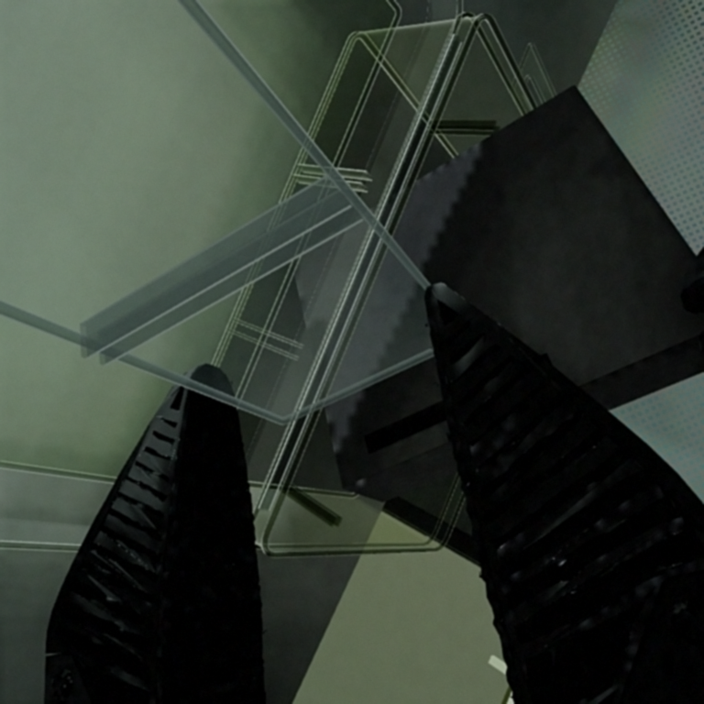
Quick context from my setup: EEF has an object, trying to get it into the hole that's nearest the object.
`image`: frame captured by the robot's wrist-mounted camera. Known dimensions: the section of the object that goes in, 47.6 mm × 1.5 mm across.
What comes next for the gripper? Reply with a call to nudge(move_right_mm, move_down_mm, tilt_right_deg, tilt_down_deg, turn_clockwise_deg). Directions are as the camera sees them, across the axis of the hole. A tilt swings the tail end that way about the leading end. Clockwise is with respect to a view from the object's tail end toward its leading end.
nudge(8.7, -0.9, -3, -3, 0)

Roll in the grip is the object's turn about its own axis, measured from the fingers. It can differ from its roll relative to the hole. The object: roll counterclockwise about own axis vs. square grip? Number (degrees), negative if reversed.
9

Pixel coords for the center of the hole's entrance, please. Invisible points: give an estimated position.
(453, 406)

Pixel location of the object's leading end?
(371, 381)

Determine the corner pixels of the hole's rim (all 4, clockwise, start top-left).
(363, 436), (546, 352), (555, 371), (368, 454)

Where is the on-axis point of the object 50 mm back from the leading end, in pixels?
(228, 287)

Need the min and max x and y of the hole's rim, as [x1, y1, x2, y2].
[363, 352, 555, 454]

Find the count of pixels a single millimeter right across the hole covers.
3.8

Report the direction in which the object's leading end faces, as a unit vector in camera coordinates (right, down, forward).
[0.45, 0.32, 0.83]

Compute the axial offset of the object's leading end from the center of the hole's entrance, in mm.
26.9 mm

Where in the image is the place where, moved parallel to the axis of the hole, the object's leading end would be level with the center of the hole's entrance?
(421, 415)
